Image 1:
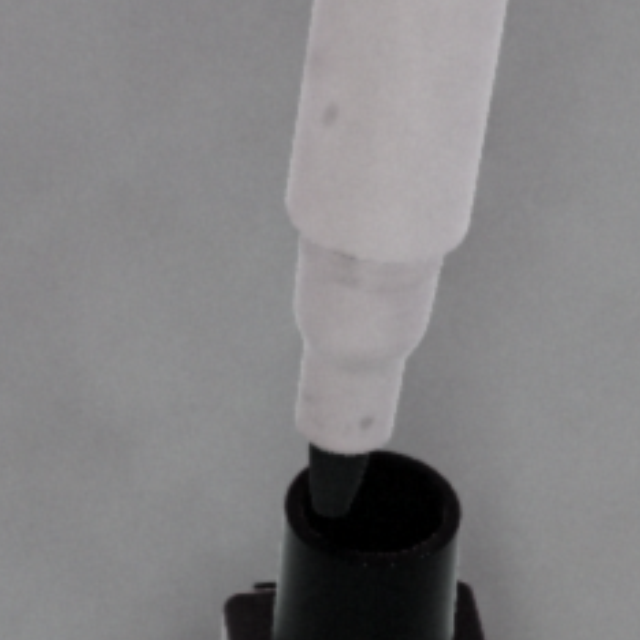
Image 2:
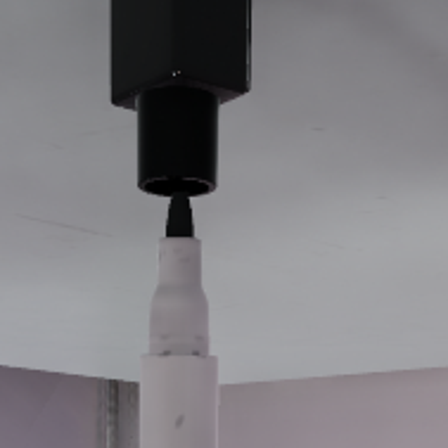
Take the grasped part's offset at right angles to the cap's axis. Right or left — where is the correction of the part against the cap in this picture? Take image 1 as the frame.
Right
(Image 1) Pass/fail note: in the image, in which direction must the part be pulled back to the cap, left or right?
Right
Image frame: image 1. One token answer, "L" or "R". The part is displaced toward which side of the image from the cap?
L
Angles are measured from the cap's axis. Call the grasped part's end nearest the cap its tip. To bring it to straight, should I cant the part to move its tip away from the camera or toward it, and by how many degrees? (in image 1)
Tip away from the camera, 4°
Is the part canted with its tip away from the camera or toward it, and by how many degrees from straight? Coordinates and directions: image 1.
Tip toward the camera, 4°
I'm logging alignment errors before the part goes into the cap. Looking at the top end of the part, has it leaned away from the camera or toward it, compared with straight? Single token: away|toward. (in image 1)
away
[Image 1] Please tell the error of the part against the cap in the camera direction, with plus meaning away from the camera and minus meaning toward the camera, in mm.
-2.0 mm
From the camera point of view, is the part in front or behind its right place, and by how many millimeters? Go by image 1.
In front, 2.0 mm
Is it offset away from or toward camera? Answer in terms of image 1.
Toward
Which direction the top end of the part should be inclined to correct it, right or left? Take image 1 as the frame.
It should be inclined to the left.
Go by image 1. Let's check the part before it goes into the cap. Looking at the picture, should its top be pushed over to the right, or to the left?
Left
